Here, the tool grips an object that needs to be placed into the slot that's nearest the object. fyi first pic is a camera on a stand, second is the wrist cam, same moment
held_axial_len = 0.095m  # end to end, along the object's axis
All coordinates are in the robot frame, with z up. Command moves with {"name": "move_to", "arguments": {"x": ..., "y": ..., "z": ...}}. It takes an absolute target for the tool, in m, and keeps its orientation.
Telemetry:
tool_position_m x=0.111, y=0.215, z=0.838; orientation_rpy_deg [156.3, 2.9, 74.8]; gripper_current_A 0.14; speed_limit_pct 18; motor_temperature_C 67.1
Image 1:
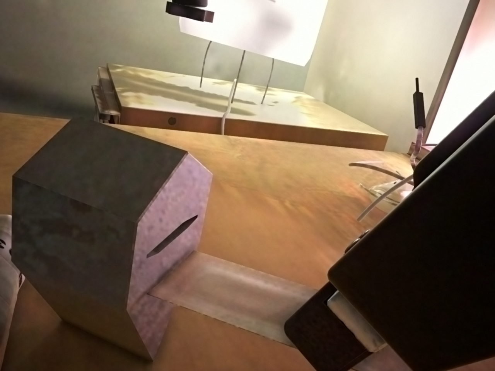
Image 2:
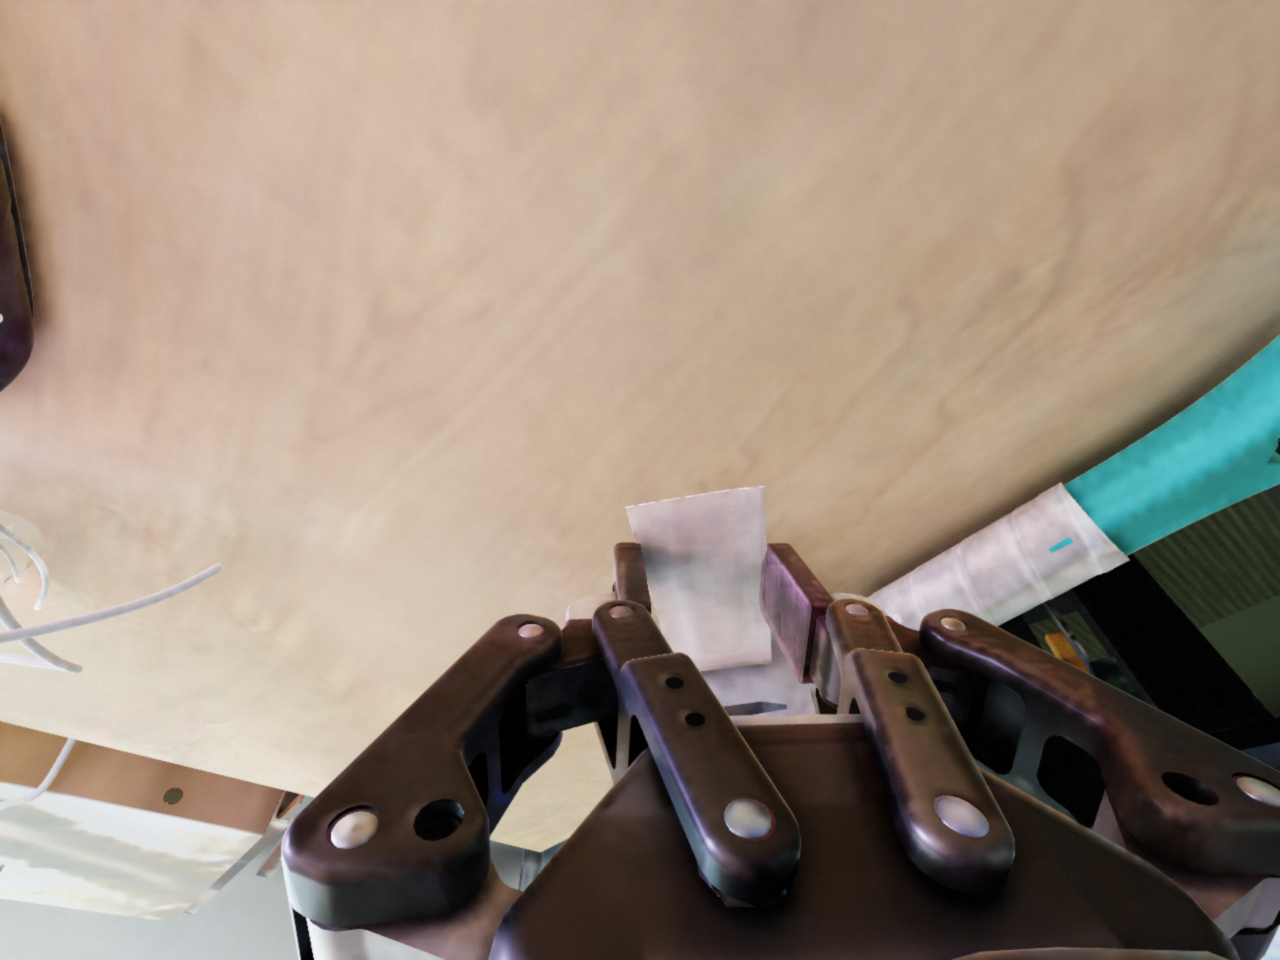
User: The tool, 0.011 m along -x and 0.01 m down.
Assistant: {"name": "move_to", "arguments": {"x": 0.100, "y": 0.215, "z": 0.828}}
